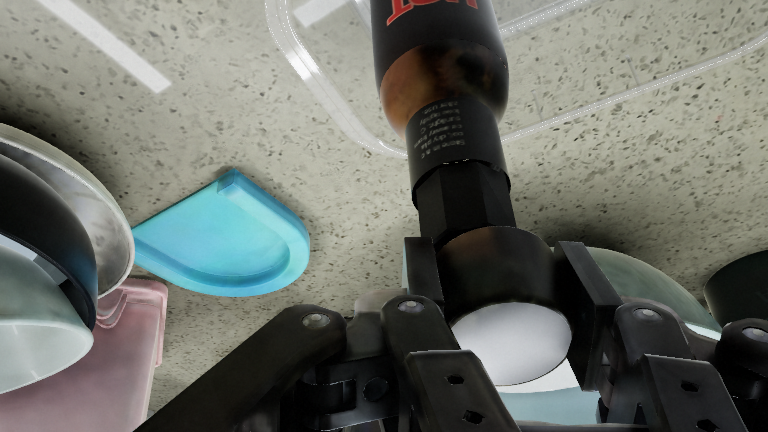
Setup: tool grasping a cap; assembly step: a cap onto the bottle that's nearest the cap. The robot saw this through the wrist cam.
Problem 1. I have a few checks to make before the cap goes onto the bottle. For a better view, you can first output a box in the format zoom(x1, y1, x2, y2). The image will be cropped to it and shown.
zoom(340, 90, 630, 380)
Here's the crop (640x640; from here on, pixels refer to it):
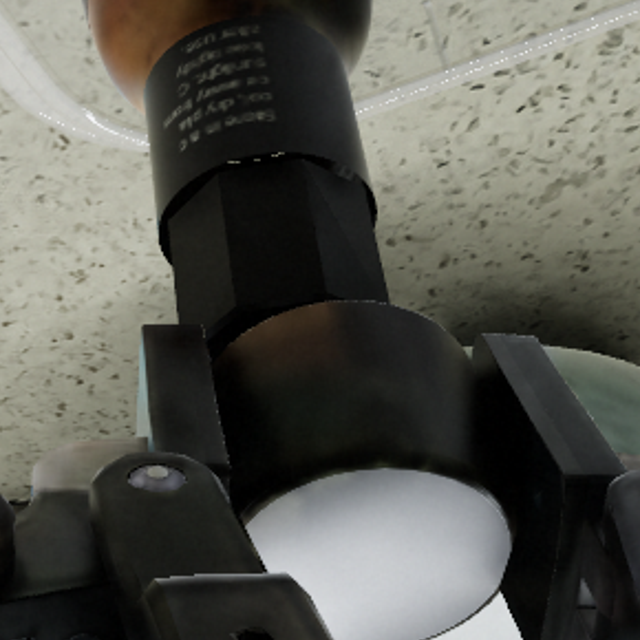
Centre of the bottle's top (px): [289, 360]
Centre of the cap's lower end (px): [335, 404]
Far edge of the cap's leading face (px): [349, 496]
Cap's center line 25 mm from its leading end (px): [365, 568]

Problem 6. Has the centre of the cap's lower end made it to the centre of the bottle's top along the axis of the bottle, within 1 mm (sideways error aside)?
No
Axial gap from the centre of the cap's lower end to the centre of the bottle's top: 8.9 mm
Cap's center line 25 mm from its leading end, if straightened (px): [369, 595]
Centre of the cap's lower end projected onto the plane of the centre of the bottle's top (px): [324, 344]

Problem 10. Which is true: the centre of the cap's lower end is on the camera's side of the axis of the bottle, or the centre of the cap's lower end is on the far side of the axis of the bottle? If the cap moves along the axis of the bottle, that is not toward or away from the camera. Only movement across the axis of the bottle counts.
Camera's side

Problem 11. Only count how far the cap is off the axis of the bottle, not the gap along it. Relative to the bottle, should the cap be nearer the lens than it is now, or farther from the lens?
Farther

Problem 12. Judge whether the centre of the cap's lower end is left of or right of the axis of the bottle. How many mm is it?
Right, 4.6 mm

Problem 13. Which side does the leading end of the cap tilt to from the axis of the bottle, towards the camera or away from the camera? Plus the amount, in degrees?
Away, 13°

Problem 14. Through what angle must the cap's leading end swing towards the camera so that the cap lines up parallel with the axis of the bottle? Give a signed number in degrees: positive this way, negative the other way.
13
